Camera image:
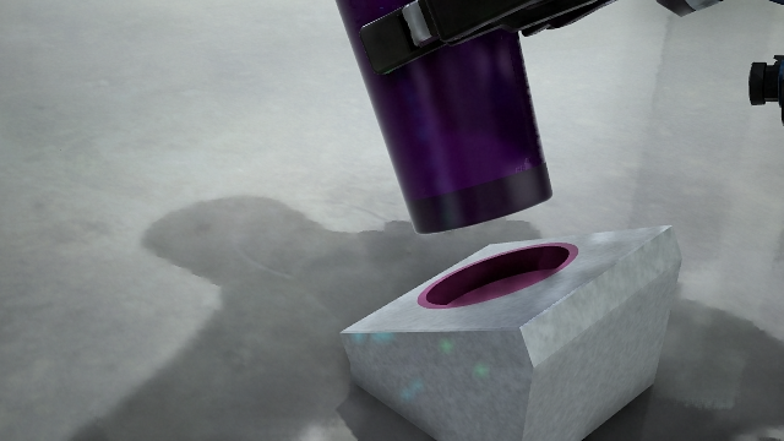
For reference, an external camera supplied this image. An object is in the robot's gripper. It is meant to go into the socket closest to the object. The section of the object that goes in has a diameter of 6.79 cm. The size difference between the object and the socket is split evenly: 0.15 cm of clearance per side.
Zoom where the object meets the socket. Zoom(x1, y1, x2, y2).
zoom(260, 0, 660, 400)
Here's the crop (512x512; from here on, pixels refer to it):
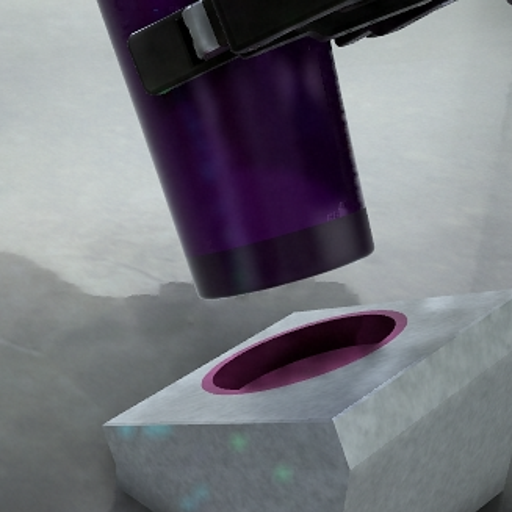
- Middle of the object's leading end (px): [286, 276]
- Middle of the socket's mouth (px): [303, 350]
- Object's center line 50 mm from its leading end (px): [250, 144]
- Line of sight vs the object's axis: 85°
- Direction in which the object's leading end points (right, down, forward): [0.27, 0.96, 0.07]
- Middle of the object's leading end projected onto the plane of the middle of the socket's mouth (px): [311, 347]
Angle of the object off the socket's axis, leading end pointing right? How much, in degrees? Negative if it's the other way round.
-3
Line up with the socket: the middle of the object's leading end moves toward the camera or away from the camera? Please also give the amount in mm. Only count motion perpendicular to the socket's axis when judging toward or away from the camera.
Hard to tell from this view: probably between 9.0 mm toward and 2.0 mm away. A closer look or another angle would help.
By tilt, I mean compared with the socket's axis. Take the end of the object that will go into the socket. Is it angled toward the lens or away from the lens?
Toward the lens
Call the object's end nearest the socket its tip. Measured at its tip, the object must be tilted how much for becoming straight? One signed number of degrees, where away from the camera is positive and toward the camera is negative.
+6°
